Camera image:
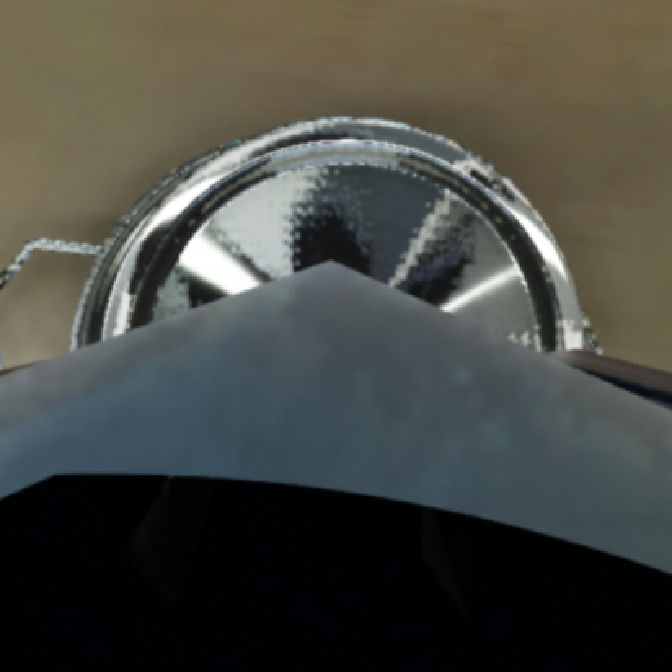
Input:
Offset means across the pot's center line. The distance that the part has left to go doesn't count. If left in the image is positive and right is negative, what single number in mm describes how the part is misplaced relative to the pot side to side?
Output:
-9.7 mm
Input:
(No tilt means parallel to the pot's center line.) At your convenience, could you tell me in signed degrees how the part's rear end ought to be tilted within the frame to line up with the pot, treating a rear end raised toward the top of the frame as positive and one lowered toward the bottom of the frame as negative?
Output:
+11.8°
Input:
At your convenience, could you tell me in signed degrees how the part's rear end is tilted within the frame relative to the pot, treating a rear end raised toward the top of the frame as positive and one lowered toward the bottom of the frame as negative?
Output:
-11.8°
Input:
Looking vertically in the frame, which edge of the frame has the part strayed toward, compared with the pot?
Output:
The top edge
